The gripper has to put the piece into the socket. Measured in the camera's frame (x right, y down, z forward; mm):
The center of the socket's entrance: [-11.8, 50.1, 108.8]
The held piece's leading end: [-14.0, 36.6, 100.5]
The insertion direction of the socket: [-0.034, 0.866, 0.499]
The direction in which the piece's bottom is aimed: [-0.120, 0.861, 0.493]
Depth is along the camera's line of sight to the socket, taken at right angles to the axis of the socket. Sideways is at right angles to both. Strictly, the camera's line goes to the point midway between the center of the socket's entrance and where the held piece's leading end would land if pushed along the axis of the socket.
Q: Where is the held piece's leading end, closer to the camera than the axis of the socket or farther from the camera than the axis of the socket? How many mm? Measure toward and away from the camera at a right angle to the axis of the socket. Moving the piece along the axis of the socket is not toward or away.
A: 0.1 mm closer
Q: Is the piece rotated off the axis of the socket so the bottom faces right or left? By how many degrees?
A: 4.9 deg left
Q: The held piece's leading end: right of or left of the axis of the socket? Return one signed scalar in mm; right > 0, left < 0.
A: -2.7
